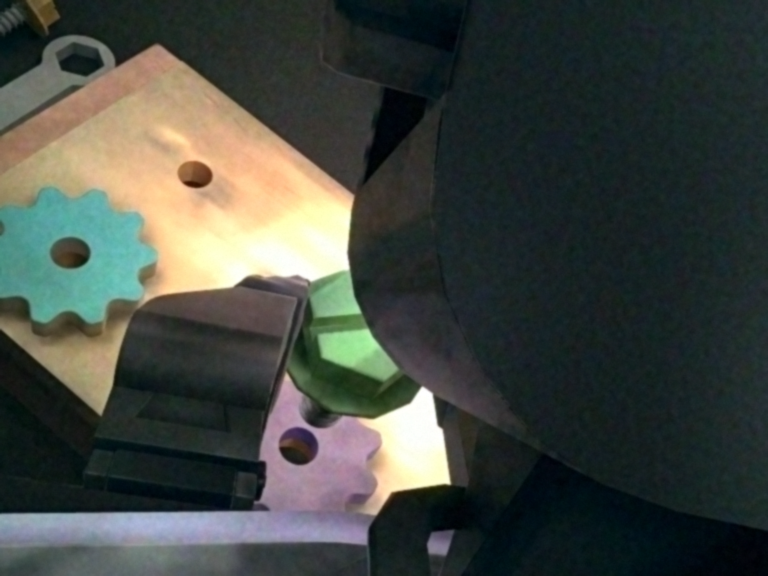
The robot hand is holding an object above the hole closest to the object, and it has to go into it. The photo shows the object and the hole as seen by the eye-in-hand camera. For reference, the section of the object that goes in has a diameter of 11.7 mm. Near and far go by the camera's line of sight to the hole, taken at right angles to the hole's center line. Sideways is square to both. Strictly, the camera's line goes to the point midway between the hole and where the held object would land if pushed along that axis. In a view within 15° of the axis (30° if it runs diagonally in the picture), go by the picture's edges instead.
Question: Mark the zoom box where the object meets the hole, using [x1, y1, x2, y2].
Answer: [200, 340, 420, 560]
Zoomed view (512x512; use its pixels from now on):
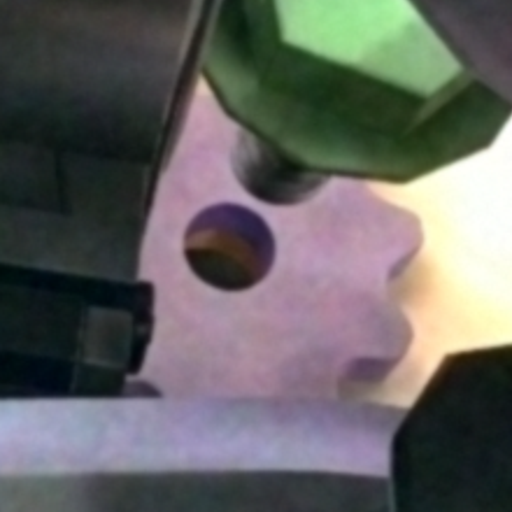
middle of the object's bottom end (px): [274, 159]
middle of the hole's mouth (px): [229, 246]
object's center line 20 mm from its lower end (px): [308, 99]
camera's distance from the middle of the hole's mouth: 27.4 cm
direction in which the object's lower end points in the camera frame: [-0.24, 0.44, 0.86]
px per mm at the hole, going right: 7.7
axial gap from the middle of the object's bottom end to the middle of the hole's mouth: 3.48 cm
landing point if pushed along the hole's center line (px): [216, 273]

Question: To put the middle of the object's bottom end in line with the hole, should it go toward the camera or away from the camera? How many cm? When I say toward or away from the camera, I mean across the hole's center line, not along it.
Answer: away, 0.42 cm

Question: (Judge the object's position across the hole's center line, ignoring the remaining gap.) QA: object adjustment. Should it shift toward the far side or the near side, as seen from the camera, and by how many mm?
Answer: Far side, 4.2 mm

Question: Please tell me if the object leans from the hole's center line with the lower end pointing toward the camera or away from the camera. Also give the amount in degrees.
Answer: away, 6°

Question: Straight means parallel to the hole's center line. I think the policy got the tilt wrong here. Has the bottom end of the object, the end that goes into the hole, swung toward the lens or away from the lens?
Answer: away
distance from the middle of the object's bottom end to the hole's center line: 0.42 cm
